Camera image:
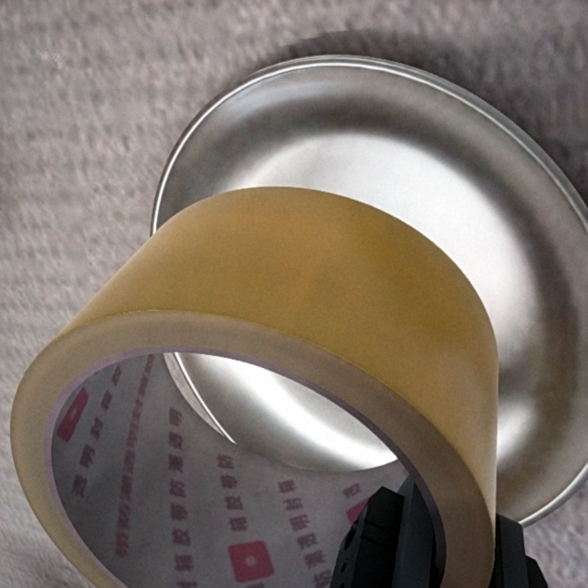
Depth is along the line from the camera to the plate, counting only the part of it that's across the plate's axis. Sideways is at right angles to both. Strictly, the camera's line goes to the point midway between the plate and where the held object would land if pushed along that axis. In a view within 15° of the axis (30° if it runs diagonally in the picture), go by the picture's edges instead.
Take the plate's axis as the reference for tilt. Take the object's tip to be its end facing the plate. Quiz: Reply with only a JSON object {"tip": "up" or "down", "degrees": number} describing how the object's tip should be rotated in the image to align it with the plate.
{"tip": "down", "degrees": 16}
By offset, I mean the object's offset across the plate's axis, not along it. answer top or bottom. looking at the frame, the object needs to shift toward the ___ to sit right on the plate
bottom
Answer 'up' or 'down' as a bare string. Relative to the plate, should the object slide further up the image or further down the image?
down
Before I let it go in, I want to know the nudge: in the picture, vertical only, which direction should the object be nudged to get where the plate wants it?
Down
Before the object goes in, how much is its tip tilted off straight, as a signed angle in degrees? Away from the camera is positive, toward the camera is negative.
+8°
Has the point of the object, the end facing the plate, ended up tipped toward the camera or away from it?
Away from it
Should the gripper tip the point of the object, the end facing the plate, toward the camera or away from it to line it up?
Toward the camera
